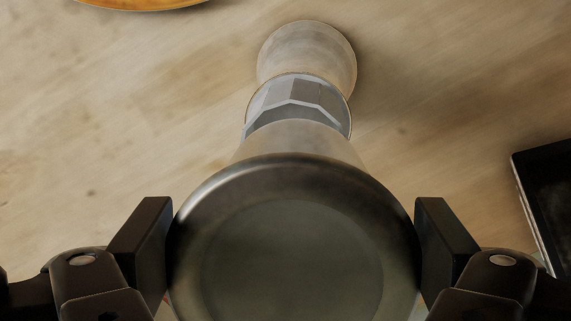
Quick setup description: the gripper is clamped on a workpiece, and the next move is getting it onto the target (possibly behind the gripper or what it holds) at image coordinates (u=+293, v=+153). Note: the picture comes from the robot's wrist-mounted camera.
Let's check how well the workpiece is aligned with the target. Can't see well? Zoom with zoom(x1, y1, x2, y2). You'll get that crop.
zoom(210, 50, 480, 320)
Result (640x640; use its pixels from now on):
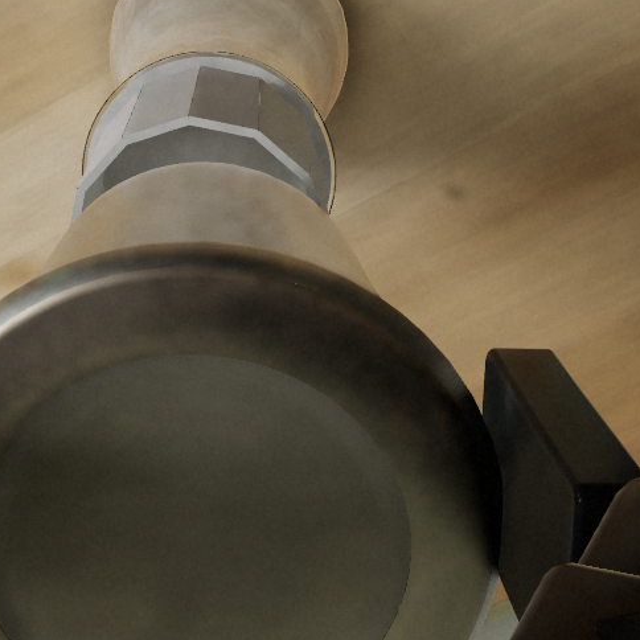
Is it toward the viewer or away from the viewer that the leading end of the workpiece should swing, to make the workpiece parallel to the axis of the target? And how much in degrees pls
away, 1°
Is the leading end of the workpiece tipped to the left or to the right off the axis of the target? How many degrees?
left, 2°
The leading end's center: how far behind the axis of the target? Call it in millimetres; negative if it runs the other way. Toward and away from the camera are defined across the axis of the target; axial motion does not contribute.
3.7
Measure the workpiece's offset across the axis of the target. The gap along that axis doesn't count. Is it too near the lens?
No
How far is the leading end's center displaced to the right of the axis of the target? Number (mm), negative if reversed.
2.4
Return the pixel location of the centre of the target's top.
(198, 246)
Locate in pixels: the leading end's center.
(204, 319)
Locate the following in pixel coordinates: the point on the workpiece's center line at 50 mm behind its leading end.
(195, 489)
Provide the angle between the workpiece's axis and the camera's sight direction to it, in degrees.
23°
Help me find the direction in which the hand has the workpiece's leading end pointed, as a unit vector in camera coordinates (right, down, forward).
[0.04, -0.34, 0.94]
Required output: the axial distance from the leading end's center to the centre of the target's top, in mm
21.3 mm
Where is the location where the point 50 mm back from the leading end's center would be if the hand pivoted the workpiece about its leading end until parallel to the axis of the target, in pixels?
(184, 484)
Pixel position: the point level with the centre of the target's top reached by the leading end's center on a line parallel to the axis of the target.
(210, 269)
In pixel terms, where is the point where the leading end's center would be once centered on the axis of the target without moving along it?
(191, 293)
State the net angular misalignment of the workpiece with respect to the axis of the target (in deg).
2°
